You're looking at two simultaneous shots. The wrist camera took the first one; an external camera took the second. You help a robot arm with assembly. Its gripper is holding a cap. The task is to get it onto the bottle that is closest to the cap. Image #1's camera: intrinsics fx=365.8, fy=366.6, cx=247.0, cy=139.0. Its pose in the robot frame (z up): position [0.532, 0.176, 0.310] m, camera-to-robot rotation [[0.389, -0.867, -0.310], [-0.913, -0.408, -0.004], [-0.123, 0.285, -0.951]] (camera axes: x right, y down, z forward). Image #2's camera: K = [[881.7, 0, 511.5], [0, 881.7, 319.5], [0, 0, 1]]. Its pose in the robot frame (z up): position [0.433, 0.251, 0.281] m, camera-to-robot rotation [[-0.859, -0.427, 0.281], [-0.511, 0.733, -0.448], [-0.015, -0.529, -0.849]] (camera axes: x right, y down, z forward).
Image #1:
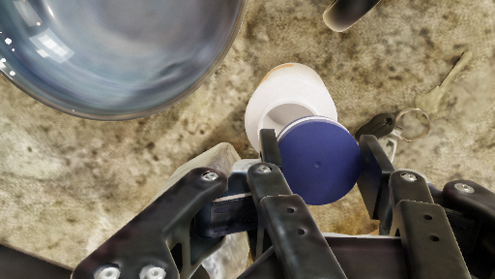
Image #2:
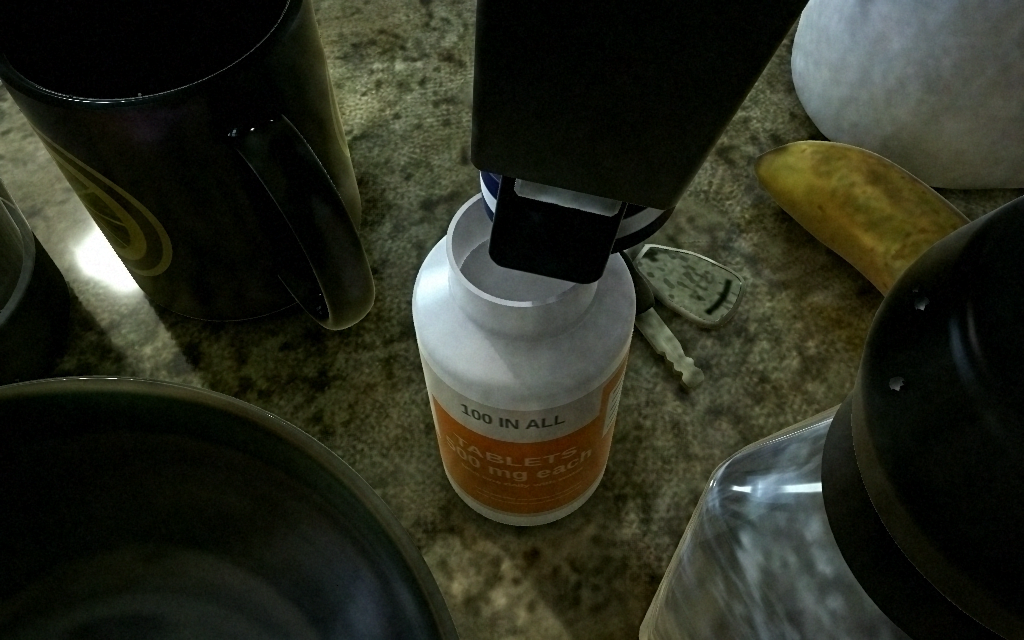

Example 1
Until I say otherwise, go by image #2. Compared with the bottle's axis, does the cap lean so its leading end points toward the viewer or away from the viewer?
toward

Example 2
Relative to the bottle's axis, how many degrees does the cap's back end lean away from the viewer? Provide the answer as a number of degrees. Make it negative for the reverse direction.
6

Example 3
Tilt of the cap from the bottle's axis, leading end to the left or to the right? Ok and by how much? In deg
4° right

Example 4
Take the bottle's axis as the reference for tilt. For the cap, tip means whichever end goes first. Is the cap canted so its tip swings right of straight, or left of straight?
Right

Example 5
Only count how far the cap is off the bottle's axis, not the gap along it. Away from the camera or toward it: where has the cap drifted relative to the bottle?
Away from it

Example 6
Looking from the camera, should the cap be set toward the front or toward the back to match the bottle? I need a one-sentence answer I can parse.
It should be set toward the front.

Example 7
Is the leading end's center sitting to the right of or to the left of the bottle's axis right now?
right

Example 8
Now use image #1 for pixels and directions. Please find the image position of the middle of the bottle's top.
(289, 132)

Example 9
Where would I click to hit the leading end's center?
(313, 156)

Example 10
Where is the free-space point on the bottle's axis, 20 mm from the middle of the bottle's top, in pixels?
(289, 145)

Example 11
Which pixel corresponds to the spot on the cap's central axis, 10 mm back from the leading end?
(316, 162)

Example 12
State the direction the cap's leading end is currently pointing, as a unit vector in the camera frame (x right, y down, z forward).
[0.02, -0.21, 0.98]

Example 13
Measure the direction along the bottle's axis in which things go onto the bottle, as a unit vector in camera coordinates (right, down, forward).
[0.12, -0.28, 0.95]

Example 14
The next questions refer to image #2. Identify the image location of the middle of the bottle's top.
(523, 241)

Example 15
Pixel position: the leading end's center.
(579, 186)

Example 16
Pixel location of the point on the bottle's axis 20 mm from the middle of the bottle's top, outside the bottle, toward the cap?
(523, 175)

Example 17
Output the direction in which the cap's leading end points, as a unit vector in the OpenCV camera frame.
[0.08, 0.62, 0.78]

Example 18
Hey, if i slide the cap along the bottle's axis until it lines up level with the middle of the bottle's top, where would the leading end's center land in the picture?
(578, 202)

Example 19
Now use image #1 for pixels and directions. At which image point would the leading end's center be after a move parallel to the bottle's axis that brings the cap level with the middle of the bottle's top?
(312, 153)

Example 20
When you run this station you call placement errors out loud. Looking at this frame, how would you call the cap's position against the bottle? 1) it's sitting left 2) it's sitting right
2

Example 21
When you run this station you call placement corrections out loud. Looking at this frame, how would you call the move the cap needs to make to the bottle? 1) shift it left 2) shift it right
1
